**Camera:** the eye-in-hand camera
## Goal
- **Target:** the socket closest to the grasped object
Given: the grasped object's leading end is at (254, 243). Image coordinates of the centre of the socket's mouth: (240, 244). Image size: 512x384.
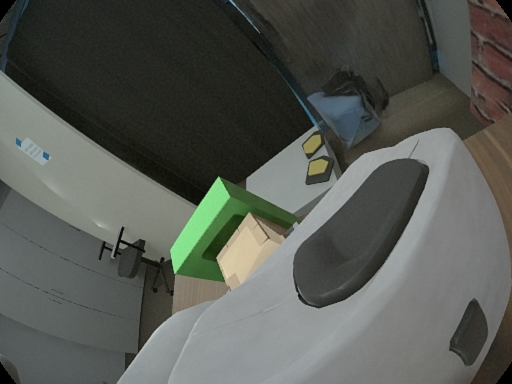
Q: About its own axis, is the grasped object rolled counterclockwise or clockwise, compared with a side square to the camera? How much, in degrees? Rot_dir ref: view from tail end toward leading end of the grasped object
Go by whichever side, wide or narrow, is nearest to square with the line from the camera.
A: 29° counterclockwise
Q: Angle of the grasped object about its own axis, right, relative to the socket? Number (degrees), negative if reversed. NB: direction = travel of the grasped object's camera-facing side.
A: 0
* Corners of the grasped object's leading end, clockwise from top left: (249, 211), (289, 230), (258, 268), (215, 257)
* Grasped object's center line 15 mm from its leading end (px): (260, 254)
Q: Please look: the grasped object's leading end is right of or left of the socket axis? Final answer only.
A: Right
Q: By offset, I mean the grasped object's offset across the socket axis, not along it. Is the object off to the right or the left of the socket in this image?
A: The right
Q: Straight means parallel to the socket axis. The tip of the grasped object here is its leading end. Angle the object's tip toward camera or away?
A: toward
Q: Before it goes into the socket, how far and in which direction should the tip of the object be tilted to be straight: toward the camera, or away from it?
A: 6° toward the camera
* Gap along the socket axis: 7.7 mm
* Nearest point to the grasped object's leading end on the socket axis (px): (242, 249)
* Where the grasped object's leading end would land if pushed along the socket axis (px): (251, 238)
